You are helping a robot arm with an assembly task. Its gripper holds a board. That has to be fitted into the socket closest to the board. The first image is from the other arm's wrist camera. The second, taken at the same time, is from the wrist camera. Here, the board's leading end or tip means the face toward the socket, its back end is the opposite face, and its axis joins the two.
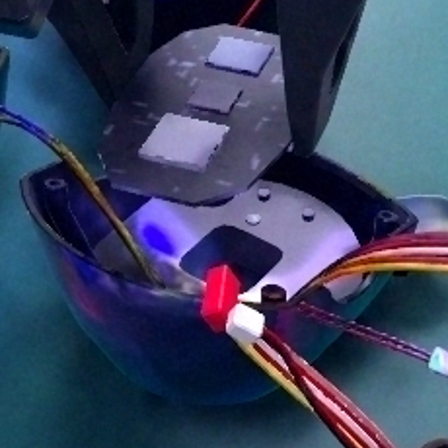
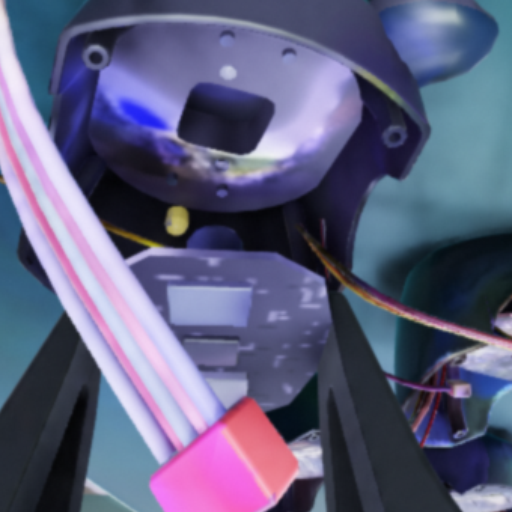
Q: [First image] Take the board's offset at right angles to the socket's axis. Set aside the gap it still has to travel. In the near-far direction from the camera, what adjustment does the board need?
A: Move it farther from the camera.
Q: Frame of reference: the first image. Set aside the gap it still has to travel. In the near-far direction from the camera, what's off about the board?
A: It's too near the camera.
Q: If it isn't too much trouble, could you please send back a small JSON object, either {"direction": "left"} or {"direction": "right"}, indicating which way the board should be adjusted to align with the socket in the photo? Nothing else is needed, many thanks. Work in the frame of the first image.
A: {"direction": "right"}
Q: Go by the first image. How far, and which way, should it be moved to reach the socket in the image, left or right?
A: 4 mm right
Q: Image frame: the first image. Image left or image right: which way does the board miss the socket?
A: Image left
